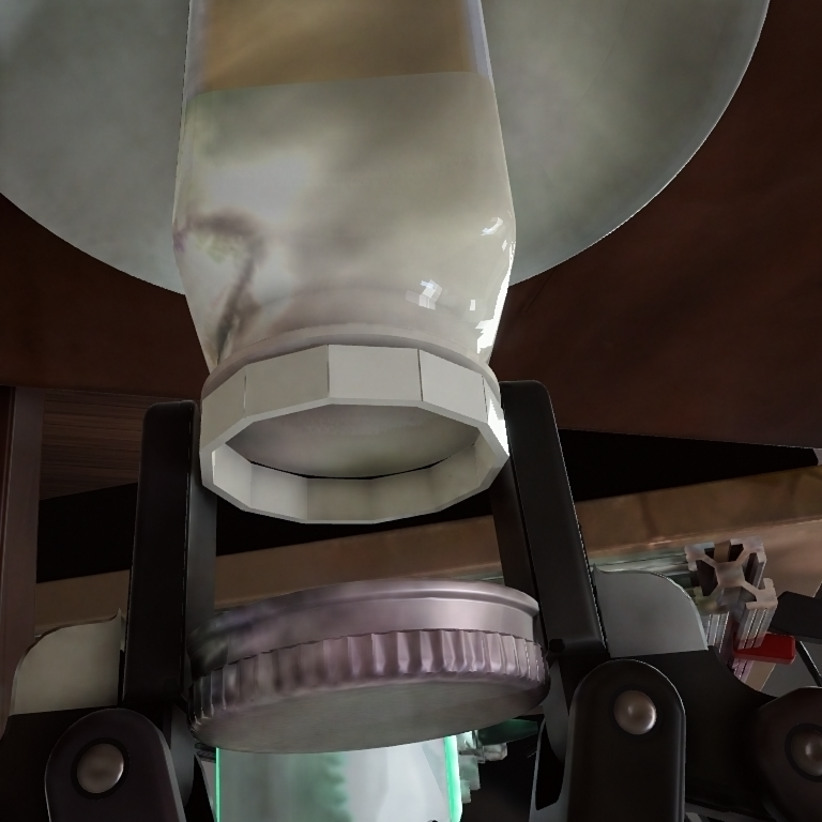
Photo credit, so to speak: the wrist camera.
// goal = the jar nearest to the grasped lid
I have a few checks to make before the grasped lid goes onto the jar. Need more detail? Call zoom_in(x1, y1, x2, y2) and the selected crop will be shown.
zoom_in(110, 312, 620, 822)
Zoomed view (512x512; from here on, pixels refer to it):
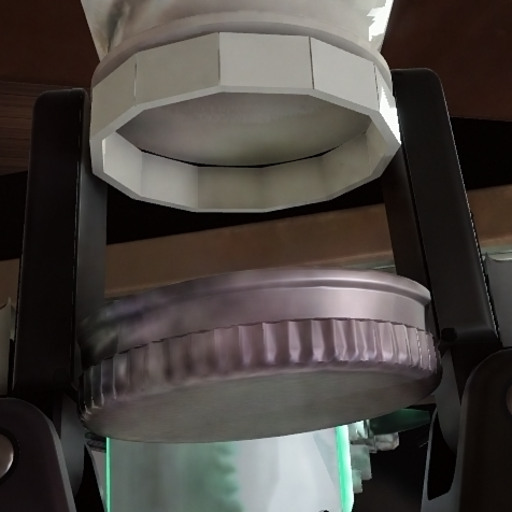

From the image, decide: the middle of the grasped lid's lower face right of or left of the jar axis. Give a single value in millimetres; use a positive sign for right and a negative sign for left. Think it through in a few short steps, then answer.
Leading end at (256, 325), jar at (245, 159)
Gap along the axis ≈ 18.6 mm
Pushed straight on, it lands at (251, 186)
Its miss has a component of 4.5 px right
Scale that way ≈ 7.74 px/mm
Offset = 4.5 / 7.74 = 0.6 mm
Answer: 0.6

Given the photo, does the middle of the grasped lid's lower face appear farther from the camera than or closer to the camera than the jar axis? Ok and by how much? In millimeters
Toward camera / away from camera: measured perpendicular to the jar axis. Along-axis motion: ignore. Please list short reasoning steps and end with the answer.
Leading end at (256, 325), jar at (245, 159)
Gap along the axis ≈ 18.6 mm
Pushed straight on, it lands at (251, 186)
Its miss has a component of 27.0 px farther from the camera
Scale that way ≈ 3.03 px/mm
Offset = 27.0 / 3.03 = 8.9 mm
Answer: farther, 8.9 mm

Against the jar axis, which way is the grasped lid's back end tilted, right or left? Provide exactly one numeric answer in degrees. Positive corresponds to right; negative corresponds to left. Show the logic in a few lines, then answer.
Leading end at (256, 325)
10 mm back along its center line: (264, 409)
If it were straight, that would be at (260, 410)
The difference has a component of 4.7 px right
At about 8.48 px/mm, that's 4.7 / 8.48 = 0.6 mm
Its back end leans asin(0.6 / 10) = 3° that way, so its leading end points left
Answer: 3

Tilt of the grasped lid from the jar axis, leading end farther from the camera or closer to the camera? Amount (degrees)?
farther, 2 deg

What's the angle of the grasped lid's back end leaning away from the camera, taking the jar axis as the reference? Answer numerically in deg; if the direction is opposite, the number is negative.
-2
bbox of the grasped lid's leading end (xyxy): [72, 263, 434, 370]
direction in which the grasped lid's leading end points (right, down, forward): [-0.12, -0.86, 0.49]
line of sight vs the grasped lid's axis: 75 deg
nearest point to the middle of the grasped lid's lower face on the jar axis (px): (251, 307)
